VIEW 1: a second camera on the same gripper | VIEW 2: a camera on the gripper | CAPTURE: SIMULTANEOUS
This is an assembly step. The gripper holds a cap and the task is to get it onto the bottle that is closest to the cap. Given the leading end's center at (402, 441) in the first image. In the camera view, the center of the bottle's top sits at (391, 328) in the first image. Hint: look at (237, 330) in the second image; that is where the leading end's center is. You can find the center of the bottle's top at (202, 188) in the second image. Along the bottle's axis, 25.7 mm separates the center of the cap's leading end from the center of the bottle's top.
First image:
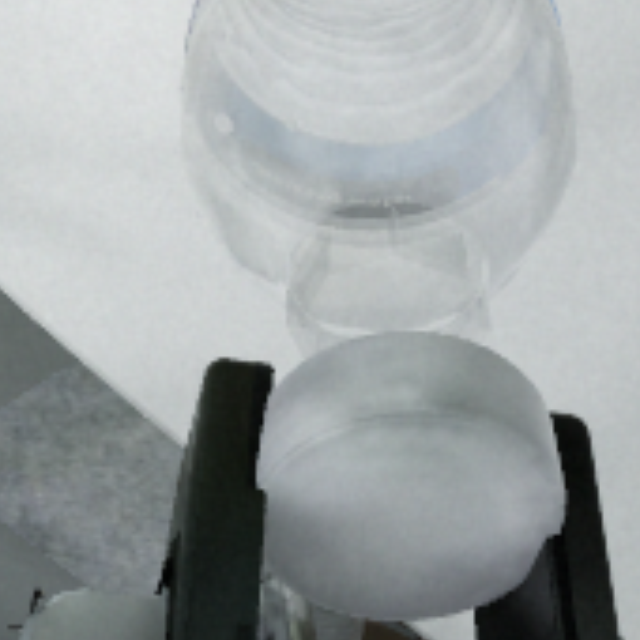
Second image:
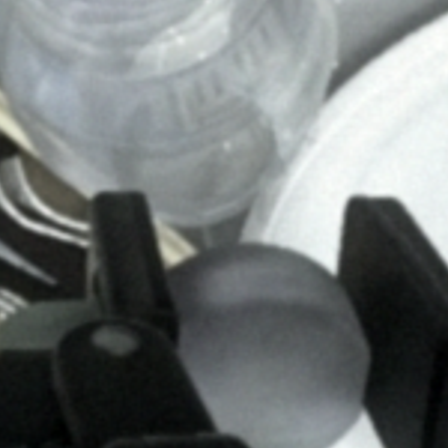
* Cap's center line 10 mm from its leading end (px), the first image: (406, 513)
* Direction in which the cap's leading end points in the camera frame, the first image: [-0.01, -0.40, 0.91]
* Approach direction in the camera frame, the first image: [-0.01, -0.42, 0.91]
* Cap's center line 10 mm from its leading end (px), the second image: (252, 381)
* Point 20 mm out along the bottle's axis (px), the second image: (225, 268)
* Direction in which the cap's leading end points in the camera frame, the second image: [0.00, -0.51, 0.86]
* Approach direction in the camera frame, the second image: [0.01, -0.50, 0.86]
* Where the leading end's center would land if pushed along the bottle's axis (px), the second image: (207, 223)
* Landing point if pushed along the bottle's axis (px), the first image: (392, 287)
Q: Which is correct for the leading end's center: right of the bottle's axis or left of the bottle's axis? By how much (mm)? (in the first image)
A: Right, 0.5 mm
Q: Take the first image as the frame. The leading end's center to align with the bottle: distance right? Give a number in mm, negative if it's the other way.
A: -0.5
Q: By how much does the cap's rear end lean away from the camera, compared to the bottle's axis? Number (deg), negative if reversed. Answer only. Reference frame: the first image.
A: -1
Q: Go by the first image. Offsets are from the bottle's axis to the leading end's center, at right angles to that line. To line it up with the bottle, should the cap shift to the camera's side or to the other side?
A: the other side
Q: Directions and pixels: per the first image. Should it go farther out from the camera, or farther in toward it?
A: Farther out from the camera, 6.2 mm.
